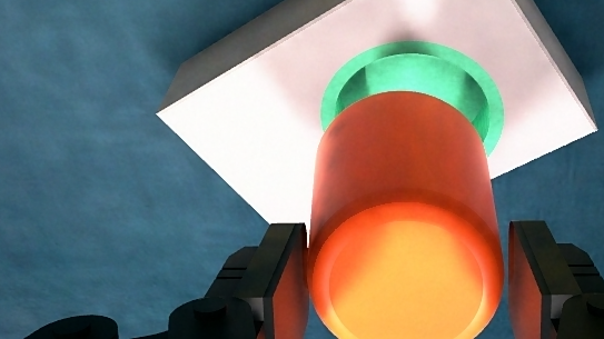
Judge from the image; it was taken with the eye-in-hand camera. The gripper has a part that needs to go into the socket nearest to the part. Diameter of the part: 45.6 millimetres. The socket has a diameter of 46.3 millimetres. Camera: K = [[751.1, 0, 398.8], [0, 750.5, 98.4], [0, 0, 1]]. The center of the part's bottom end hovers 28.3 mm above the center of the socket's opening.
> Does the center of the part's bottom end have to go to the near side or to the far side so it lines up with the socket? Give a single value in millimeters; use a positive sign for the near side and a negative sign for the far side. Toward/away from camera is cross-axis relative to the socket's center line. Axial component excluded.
-3.9

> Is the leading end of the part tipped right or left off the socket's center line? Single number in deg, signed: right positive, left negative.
-1

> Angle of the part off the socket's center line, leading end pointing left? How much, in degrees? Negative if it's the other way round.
1

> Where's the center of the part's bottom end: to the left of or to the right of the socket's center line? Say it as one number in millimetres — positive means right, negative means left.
-2.5

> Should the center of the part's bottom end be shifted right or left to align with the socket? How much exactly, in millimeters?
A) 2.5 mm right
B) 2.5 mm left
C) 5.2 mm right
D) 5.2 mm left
A

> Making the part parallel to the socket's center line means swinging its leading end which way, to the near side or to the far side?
near side

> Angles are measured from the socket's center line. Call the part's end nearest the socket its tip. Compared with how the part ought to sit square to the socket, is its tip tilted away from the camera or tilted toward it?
Away from the camera

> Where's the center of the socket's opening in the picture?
(411, 119)

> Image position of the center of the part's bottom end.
(401, 171)

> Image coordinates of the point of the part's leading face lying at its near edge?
(403, 89)

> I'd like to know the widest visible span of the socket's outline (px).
155

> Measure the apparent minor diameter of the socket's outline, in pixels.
124

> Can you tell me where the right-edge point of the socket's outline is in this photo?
(489, 122)

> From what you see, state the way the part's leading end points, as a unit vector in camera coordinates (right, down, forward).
[0.01, -0.34, 0.94]

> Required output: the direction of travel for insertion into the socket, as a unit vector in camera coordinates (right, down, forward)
[0.03, -0.57, 0.82]

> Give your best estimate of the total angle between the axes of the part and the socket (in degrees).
15
